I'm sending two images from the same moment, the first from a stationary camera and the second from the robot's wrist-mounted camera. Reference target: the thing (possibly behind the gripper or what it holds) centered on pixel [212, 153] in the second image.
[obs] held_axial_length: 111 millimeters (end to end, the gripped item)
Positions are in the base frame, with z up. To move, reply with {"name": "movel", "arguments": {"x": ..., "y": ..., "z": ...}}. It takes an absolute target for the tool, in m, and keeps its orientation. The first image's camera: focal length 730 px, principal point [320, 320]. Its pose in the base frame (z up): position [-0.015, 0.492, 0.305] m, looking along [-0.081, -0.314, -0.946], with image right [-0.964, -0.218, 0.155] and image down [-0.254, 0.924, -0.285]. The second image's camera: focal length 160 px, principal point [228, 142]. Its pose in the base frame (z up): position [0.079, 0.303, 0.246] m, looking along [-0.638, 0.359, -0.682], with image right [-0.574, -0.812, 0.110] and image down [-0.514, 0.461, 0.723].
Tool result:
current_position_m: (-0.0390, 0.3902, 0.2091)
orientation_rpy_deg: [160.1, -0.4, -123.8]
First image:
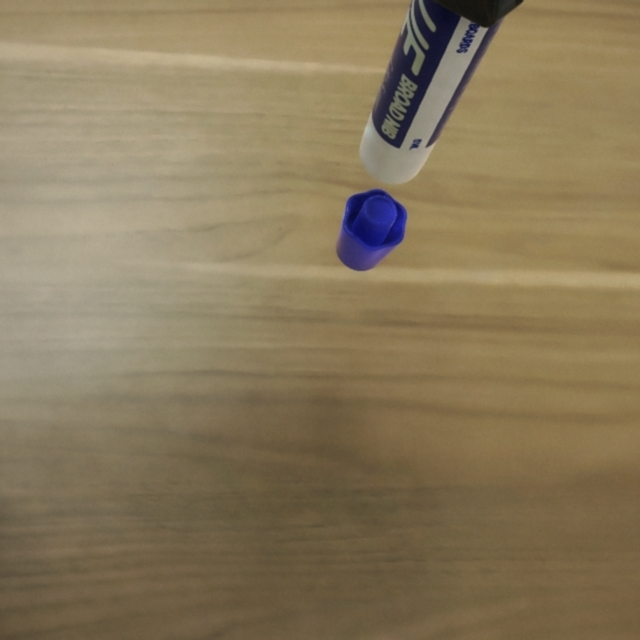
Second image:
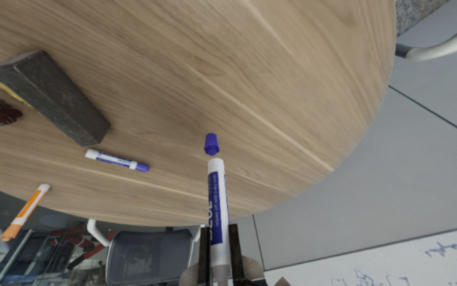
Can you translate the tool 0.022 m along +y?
{"name": "movel", "arguments": {"x": -0.0390, "y": 0.4122, "z": 0.2091}}
